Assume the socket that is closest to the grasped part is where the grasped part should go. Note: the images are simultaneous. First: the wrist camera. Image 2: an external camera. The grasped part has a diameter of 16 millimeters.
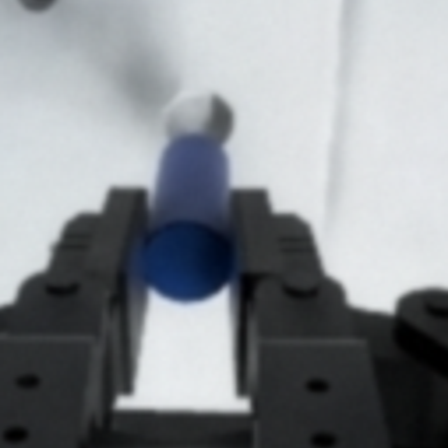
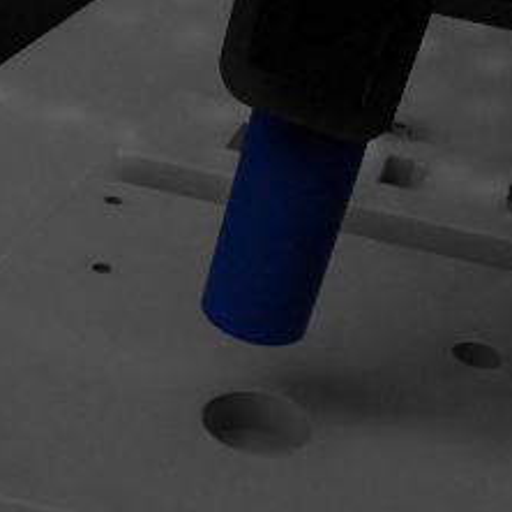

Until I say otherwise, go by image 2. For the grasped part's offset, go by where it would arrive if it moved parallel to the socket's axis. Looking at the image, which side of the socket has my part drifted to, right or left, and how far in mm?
Left, 3.2 mm
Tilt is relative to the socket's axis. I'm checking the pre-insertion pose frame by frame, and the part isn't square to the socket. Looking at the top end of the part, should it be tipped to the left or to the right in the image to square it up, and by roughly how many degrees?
To the left, about 7°
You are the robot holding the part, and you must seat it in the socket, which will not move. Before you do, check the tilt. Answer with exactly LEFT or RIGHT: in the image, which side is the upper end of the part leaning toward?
RIGHT
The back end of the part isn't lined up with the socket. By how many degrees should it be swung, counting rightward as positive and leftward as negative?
-7°
